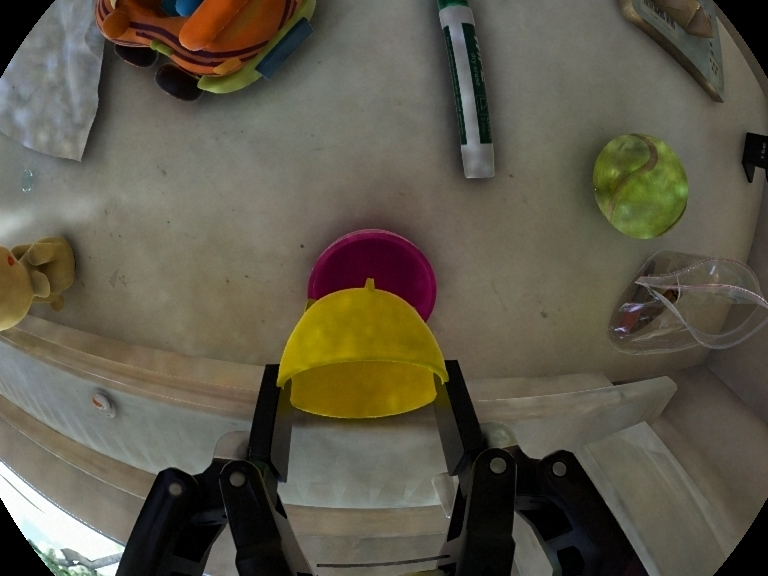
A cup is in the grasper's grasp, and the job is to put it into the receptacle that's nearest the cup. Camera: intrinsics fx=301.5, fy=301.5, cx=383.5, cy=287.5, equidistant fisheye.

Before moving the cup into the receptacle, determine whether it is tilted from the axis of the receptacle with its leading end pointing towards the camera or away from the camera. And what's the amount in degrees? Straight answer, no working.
25 deg towards
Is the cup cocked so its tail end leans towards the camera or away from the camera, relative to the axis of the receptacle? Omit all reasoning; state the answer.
away
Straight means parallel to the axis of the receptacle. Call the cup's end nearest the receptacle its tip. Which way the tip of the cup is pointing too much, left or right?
It points too much to the right.
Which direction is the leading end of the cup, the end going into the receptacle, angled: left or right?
right
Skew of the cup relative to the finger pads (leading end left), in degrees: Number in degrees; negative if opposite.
0
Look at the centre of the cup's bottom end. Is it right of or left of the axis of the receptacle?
left
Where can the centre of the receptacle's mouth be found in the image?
(372, 297)
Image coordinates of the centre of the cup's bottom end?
(359, 314)
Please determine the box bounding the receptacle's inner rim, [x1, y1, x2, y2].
[311, 238, 432, 347]
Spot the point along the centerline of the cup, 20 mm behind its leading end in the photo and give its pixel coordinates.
(361, 358)
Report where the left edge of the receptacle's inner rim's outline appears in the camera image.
(312, 303)
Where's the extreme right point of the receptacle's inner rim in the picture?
(432, 291)
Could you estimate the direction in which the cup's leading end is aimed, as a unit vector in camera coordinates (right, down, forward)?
[-0.08, -0.76, 0.64]
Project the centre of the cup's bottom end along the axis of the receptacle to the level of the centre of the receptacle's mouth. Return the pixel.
(359, 298)
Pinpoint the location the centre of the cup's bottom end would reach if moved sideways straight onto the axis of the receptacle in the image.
(375, 313)
